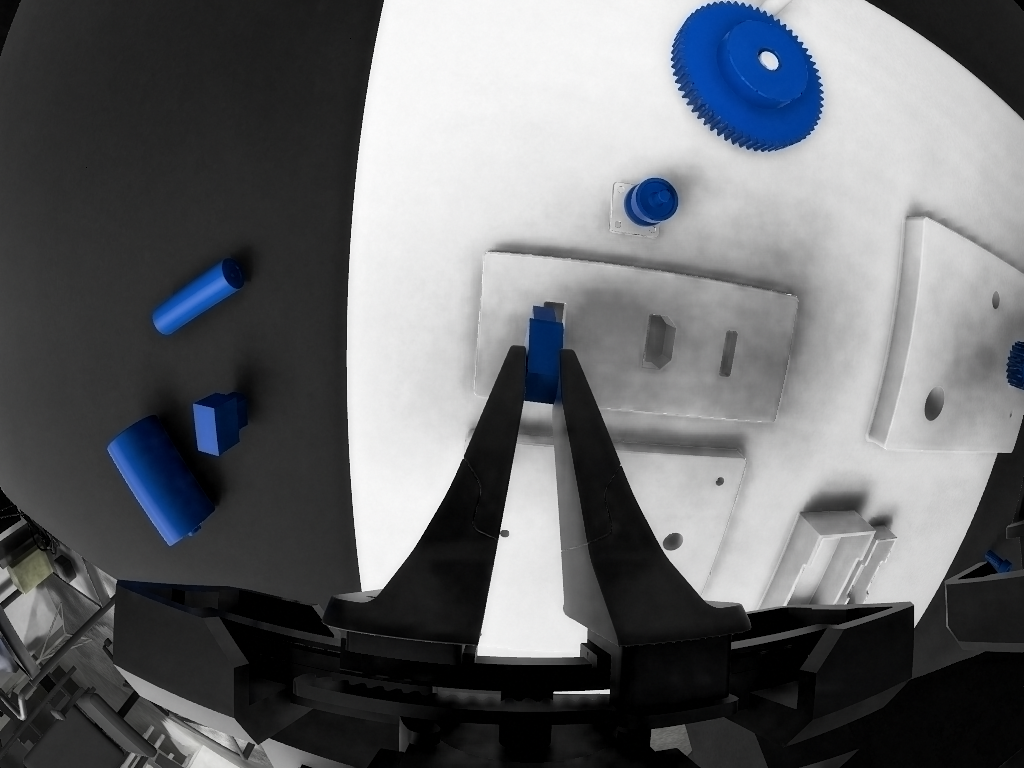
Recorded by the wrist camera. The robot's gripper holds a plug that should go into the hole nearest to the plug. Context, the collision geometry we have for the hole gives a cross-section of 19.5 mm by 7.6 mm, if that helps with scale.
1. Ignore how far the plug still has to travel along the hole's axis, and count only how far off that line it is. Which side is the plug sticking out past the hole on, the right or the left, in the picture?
left

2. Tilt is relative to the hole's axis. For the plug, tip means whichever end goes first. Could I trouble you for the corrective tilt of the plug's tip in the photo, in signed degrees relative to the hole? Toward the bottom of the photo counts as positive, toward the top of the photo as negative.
+25°

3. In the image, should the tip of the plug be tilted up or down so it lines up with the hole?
down

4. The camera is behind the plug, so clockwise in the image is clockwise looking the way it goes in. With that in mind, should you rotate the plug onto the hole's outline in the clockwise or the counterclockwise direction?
Rotate it in the counterclockwise direction.

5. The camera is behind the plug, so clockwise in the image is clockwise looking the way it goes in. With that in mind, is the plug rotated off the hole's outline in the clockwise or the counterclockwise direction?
It's rotated off in the clockwise direction.

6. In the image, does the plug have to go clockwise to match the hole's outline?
No.

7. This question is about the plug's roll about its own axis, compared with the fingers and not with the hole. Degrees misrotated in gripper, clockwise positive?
+6°

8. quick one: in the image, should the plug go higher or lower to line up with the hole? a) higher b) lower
b
